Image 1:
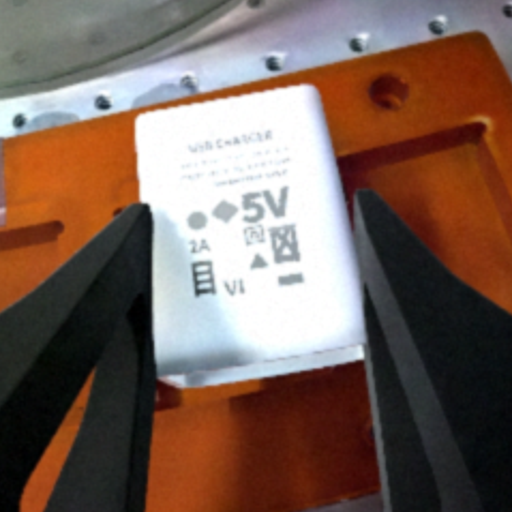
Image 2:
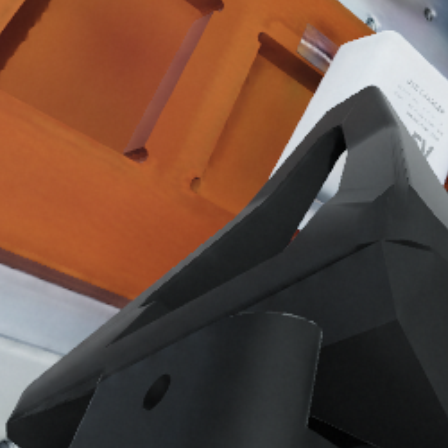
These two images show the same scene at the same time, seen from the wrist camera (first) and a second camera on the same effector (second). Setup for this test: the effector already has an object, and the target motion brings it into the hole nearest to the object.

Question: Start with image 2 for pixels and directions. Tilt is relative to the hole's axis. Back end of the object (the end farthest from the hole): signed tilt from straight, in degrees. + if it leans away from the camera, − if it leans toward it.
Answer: -6°
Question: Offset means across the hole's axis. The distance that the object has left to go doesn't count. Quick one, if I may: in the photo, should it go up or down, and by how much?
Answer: Up, 6.6 mm
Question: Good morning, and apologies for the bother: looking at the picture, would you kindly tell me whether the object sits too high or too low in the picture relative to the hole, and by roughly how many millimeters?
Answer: Too low, by 6.6 mm
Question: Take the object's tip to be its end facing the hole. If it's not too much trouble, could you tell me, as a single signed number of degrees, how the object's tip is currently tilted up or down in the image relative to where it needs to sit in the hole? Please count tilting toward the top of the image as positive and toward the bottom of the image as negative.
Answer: +3°
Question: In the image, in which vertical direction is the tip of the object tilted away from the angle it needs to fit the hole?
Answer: Up
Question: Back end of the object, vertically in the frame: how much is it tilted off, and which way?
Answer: 3°, down
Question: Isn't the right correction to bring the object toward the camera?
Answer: Yes
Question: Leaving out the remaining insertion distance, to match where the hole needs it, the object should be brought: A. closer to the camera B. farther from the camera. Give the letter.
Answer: A
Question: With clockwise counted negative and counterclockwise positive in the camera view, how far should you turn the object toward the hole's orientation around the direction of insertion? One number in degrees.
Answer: +4°
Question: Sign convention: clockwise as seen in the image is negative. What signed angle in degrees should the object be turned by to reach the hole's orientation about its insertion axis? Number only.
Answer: 4
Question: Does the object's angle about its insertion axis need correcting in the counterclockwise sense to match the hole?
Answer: Yes.
